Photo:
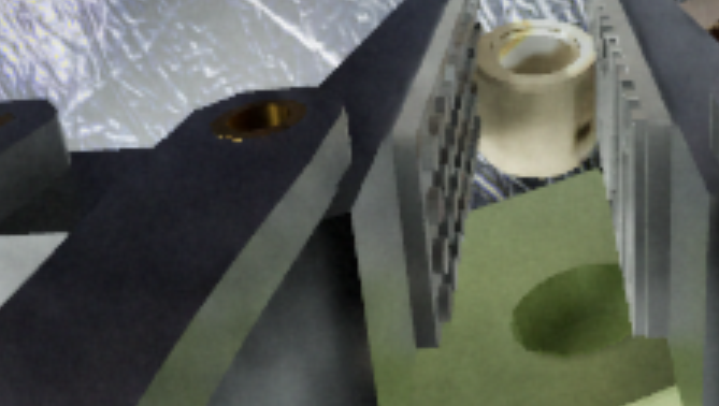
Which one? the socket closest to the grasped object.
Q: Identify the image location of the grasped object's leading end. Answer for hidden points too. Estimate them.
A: x=537, y=138

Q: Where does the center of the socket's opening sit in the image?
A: x=582, y=305

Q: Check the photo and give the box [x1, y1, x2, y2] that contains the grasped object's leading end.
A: [477, 101, 598, 180]

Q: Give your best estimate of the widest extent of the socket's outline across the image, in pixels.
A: 150 px

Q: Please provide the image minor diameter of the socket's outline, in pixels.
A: 86 px

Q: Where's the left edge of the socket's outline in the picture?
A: x=510, y=326

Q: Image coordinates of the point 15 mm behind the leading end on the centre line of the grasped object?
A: x=535, y=58

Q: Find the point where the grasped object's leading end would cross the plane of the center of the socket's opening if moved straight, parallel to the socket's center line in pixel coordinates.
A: x=579, y=288

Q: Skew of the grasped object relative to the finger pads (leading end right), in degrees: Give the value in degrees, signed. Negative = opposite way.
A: -1

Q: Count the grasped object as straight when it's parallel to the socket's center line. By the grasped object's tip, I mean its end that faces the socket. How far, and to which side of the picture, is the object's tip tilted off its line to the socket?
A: 11° to the left

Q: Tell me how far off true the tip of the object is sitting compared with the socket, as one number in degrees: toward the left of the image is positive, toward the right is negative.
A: 11°

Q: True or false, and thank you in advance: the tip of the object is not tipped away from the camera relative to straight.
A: False

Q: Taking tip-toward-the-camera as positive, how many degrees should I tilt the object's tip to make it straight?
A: 22 degrees

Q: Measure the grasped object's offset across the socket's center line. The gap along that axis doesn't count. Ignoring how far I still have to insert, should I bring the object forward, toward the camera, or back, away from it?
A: I should bring it forward.

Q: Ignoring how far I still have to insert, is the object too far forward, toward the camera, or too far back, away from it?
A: It's too far back.
